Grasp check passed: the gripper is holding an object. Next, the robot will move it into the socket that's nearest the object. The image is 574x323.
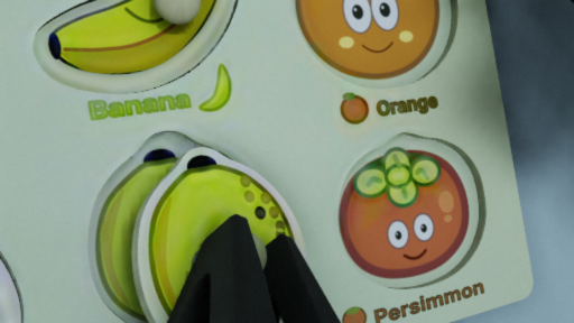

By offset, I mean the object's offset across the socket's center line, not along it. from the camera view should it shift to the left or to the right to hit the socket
to the left
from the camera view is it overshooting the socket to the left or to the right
to the right
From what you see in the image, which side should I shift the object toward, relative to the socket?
The left
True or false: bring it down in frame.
False
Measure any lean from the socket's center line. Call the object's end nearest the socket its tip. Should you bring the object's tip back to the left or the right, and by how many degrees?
The right, 15°
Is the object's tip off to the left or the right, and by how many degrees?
The left, 15°
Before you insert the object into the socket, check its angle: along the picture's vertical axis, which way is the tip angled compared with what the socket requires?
Down
